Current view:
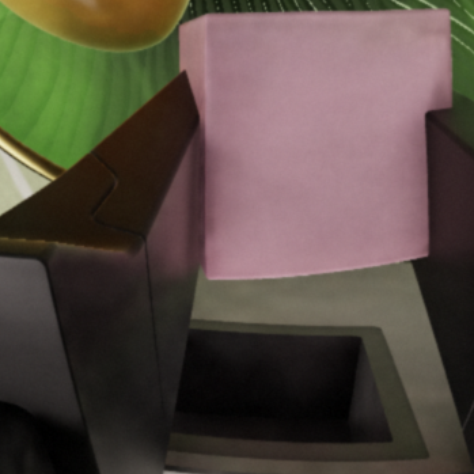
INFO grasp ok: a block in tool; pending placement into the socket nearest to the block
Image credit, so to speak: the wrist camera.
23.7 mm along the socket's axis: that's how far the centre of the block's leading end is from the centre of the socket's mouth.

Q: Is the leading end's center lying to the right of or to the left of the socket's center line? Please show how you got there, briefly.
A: Leading end at (301, 240), socket at (267, 379)
Gap along the axis ≈ 23.7 mm
Pushed straight in, it lands at (285, 373)
Its miss has a component of 17.8 px to the right
Scale that way ≈ 6.34 px/mm
Offset = 17.8 / 6.34 = 2.8 mm
Answer: Right
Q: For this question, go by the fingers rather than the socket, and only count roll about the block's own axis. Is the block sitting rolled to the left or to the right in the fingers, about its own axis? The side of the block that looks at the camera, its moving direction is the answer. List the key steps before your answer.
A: Across its leading end, its midline runs from (191, 246) to (402, 229)
Square in the fingers, that would run from (191, 242) to (407, 232)
So it's rolled about 8° to the right
Answer: Right
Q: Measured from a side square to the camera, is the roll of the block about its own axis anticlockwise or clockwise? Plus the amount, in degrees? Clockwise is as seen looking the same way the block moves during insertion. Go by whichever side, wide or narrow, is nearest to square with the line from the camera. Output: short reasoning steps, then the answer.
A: Across its leading end, its midline runs from (191, 246) to (402, 229)
Square to the camera, that would run from (192, 239) to (409, 235)
So it's rolled about 14° anticlockwise
Answer: 14° anticlockwise
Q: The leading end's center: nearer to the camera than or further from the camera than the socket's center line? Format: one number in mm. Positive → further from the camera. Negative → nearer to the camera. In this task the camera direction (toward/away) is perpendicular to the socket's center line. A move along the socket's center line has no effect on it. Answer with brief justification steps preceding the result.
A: Leading end at (301, 240), socket at (267, 379)
Gap along the axis ≈ 23.7 mm
Pushed straight in, it lands at (285, 373)
Its miss has a component of 7.2 px further from the camera
Scale that way ≈ 2.92 px/mm
Offset = 7.2 / 2.92 = 2.5 mm
Answer: 2.5
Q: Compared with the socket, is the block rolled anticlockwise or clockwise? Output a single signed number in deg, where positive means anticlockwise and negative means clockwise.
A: 11
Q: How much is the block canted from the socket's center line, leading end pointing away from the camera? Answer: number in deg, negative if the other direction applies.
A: -2
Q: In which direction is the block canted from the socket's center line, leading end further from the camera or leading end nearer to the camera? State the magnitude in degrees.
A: 2° nearer
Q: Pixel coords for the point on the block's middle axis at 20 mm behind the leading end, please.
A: (300, 111)
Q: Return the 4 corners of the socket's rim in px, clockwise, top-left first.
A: (170, 323), (361, 336), (394, 443), (137, 428)
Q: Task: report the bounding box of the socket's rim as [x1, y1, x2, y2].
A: [137, 323, 394, 443]
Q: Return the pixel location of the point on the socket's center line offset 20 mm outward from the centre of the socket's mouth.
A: (279, 266)
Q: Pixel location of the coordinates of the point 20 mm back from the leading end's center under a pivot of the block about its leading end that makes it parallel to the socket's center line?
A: (313, 111)
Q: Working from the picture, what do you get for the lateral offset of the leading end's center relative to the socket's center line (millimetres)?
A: 3.7
